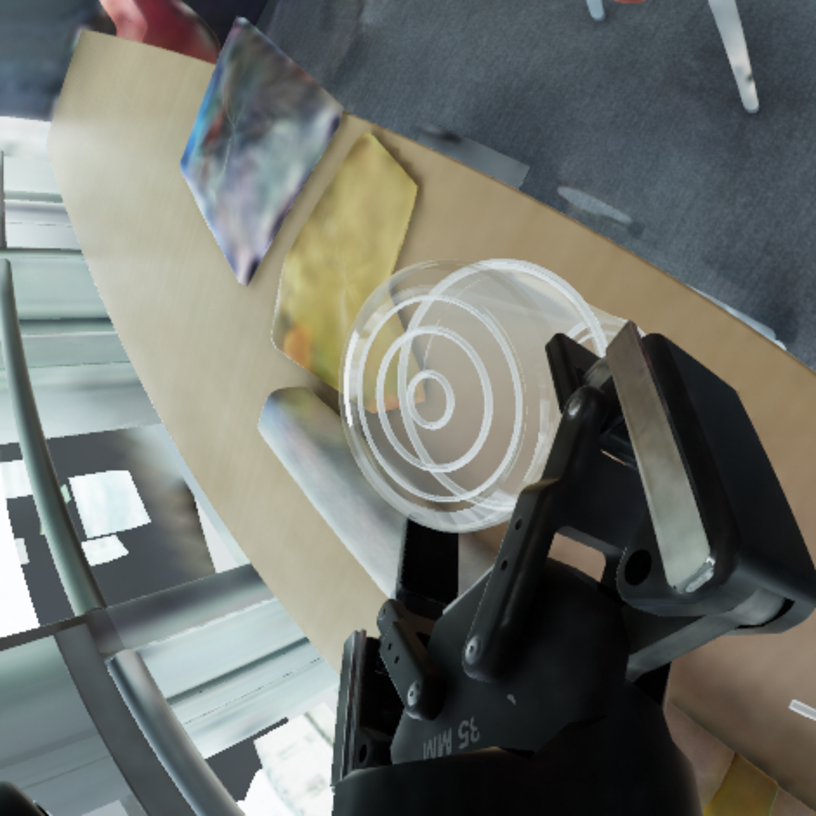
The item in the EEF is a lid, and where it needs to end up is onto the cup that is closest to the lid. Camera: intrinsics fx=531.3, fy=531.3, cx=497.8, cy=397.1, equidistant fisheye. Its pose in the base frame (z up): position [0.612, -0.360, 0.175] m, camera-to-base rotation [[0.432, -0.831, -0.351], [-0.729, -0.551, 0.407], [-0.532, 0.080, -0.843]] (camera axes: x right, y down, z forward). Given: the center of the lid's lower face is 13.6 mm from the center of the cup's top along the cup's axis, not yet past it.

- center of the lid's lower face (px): [444, 397]
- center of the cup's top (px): [490, 386]
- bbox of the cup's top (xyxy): [396, 259, 611, 510]
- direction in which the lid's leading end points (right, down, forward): [0.53, -0.11, 0.84]
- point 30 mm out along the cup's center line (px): [438, 392]
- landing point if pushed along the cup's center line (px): [466, 394]
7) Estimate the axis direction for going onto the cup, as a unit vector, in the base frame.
[0.00, 0.00, -1.00]
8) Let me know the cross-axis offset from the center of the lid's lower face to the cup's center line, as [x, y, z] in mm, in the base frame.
[8.3, -7.4, 0.0]
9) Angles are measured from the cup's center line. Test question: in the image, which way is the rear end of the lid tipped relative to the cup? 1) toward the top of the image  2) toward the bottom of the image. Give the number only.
2
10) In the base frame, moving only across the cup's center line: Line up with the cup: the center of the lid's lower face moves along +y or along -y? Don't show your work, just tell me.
-y
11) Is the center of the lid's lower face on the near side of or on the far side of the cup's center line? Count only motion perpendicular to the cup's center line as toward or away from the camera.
far side
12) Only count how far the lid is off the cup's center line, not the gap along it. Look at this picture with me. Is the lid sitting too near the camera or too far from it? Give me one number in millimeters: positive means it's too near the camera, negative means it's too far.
-11.0 mm
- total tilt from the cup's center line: 2°
